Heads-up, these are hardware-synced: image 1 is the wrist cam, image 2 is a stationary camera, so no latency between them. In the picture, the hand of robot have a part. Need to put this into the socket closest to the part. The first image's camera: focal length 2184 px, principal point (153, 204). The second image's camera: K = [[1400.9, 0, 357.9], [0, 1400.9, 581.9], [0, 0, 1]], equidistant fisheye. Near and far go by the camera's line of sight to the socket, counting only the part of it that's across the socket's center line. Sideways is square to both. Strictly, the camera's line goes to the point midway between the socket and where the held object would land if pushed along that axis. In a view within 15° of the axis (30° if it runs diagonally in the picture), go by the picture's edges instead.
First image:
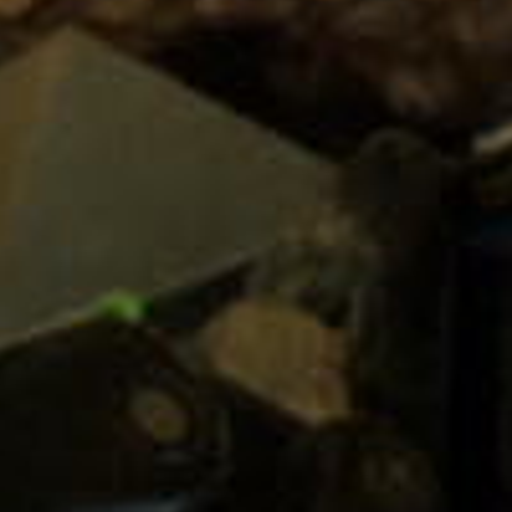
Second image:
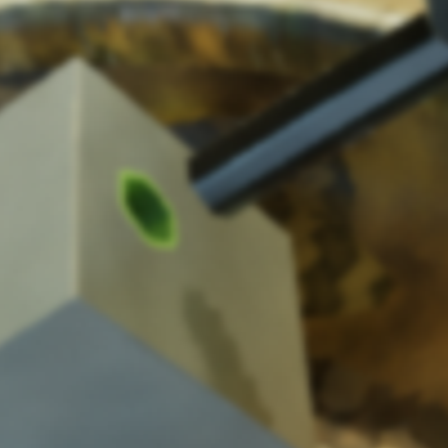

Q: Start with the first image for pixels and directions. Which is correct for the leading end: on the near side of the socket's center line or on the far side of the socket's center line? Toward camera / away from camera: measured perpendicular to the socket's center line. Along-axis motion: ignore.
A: Far side
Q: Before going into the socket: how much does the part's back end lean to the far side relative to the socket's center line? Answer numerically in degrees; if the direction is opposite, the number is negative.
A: -1
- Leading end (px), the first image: (174, 324)
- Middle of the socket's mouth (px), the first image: (124, 339)
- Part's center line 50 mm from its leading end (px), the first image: (451, 218)
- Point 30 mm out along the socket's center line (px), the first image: (273, 288)
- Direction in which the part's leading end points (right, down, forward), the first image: [-0.45, 0.22, 0.86]
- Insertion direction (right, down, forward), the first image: [-0.48, 0.21, 0.85]
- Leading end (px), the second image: (209, 187)
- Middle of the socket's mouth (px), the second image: (148, 209)
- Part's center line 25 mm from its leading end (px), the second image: (398, 71)
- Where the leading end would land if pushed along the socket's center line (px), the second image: (154, 221)
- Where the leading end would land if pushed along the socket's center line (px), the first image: (137, 336)
